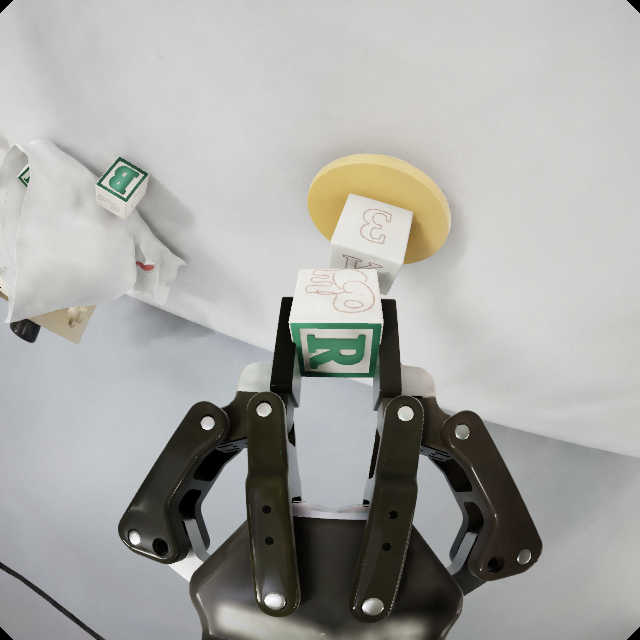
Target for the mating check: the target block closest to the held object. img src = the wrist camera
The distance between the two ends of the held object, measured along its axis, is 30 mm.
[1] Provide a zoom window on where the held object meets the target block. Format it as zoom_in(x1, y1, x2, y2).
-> zoom_in(260, 220, 430, 390)
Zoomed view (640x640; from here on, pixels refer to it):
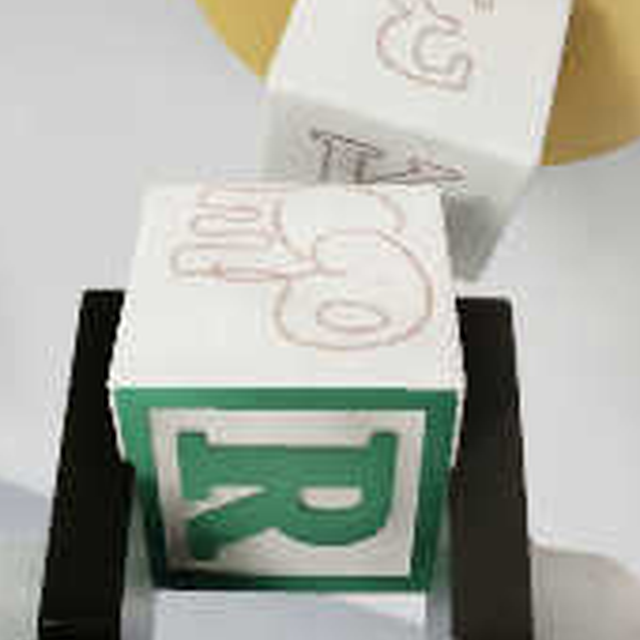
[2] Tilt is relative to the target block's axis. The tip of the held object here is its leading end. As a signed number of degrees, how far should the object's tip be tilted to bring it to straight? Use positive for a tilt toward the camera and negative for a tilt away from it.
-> +26°
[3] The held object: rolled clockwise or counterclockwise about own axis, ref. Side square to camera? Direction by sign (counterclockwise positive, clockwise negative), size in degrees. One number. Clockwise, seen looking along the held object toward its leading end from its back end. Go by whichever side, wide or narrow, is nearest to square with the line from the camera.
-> 2
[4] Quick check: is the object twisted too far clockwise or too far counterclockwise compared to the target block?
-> counterclockwise
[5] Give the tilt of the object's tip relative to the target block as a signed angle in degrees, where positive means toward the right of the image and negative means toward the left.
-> -11°
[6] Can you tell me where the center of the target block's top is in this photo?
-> x=380, y=194
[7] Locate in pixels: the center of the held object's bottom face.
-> x=295, y=291
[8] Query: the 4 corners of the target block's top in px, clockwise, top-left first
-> x=262, y=81, x=540, y=166, x=477, y=290, x=249, y=219
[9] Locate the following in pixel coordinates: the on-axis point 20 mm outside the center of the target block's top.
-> x=334, y=346
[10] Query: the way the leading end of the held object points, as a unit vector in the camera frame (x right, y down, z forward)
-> [0.07, -0.69, 0.72]
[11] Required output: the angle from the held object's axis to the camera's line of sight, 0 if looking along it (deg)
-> 39
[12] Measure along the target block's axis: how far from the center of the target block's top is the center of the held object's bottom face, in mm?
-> 14.8 mm
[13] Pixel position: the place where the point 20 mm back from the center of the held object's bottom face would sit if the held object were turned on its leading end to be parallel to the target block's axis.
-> x=240, y=456
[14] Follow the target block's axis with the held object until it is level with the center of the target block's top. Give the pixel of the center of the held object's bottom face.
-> x=331, y=183
